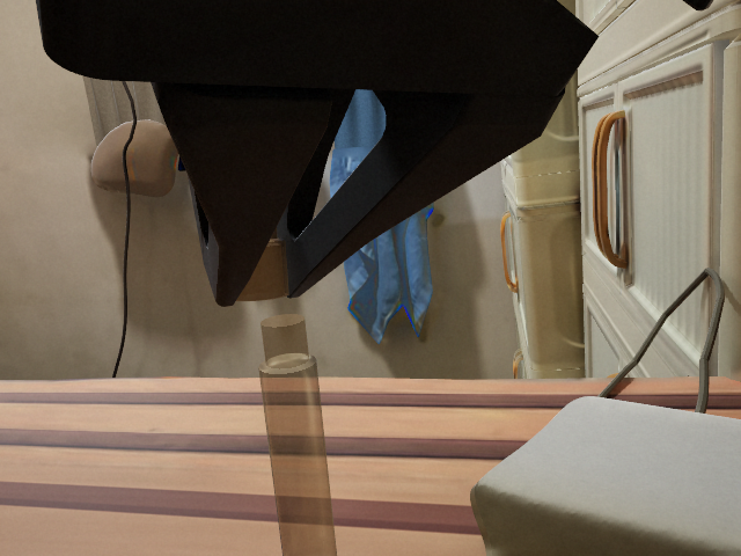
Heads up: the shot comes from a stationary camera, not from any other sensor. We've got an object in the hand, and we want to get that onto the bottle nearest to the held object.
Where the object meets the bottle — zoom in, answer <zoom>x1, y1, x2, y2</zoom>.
<zoom>180, 210, 310, 340</zoom>
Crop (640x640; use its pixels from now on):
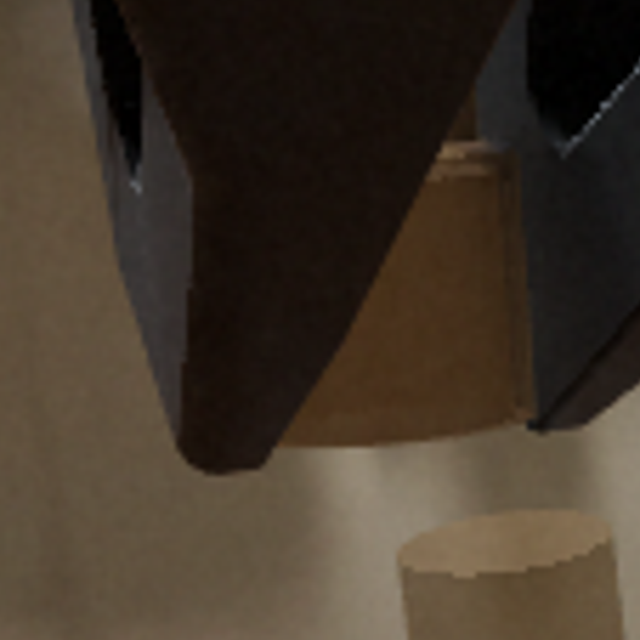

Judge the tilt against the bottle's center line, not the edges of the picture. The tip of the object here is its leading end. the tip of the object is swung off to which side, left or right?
left

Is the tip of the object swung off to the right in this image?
No.

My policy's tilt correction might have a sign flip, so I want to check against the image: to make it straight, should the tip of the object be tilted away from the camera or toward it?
The tip should be tilted away from the camera.

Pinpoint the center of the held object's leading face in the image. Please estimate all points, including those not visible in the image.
(391, 425)

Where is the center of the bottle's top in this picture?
(505, 541)

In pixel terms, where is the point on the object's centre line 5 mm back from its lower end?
(383, 322)

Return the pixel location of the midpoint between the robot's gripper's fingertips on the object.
(355, 357)

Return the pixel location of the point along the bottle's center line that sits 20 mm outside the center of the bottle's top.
(455, 137)

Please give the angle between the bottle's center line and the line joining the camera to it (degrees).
74°

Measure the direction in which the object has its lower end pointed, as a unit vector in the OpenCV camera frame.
[0.06, 0.99, 0.12]

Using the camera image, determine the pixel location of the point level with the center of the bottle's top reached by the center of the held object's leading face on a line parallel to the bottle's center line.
(407, 552)

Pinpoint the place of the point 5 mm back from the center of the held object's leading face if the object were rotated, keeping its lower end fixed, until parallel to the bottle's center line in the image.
(377, 324)
